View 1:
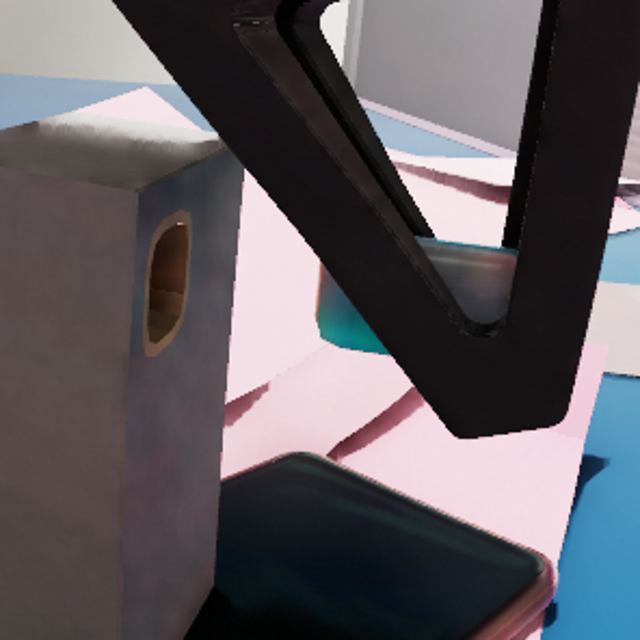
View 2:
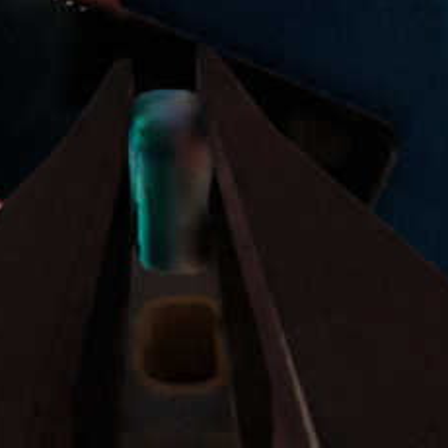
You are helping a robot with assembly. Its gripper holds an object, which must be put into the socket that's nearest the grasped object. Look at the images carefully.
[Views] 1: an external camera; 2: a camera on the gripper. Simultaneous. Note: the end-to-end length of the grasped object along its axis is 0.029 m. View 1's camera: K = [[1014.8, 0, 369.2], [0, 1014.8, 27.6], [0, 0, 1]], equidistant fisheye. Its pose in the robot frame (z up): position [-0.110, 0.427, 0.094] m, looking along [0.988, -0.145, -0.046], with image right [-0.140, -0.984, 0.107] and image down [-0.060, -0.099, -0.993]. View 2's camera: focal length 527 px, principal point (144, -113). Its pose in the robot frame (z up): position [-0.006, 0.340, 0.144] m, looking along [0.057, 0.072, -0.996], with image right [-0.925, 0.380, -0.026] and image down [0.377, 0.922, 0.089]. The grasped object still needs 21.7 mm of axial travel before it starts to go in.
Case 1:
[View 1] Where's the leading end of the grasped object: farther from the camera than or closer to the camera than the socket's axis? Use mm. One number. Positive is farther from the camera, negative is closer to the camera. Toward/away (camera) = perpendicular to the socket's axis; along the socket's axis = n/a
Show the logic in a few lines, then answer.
View 1: leading end at (322, 283), socket at (168, 282)
View 2: leading end at (174, 250), socket at (182, 340)
Let g be the gap along the axis, d the offset away from view 1's camera, and s the offset downward in view 1
s ≈ -3.4 mm
In view 1 it looks 20.1 mm out along the axis: 0.95 g + 0.31 d = 20.1
In view 2 it looks 0.2 mm across the axis (right is positive): -0.94 d + 0.35 s = 0.2
Solving: g = 21.6 mm, d = -1.5 mm
Answer: -1.5
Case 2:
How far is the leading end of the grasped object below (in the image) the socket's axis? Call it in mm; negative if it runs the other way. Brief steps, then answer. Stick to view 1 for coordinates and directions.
Leading end at (322, 283), socket at (168, 282)
Gap along the axis ≈ 21.7 mm
Pushed straight in, it lands at (169, 257)
Its miss has a component of 24.4 px up in the image
Scale that way ≈ 7.15 px/mm
Offset = 24.4 / 7.15 = 3.4 mm
Answer: -3.4
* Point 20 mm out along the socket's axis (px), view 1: (308, 306)
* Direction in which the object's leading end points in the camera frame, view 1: [-0.97, -0.10, 0.20]
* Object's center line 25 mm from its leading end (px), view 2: (169, 120)
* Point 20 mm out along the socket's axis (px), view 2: (173, 243)
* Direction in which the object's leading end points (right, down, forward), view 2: [0.04, 0.99, 0.10]
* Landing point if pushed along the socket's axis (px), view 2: (184, 358)
